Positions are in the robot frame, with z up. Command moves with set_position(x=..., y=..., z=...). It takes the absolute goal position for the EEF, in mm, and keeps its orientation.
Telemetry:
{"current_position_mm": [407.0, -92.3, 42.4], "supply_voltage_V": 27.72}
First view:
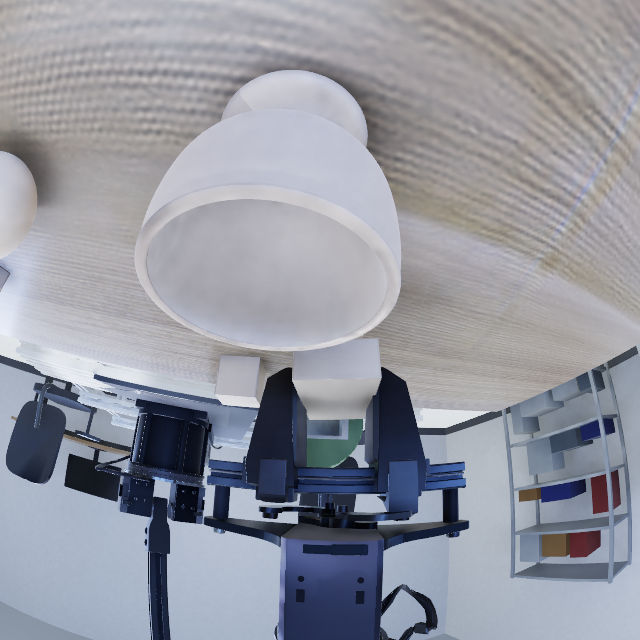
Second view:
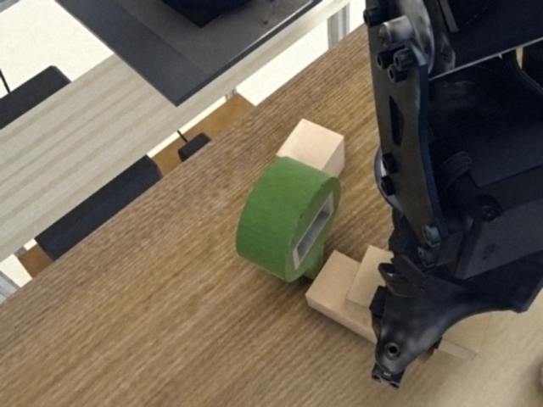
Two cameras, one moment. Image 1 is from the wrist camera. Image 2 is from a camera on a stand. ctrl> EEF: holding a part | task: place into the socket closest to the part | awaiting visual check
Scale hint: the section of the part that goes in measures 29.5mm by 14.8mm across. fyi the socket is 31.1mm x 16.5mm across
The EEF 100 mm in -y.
set_position(x=407.0, y=-192.3, z=42.4)
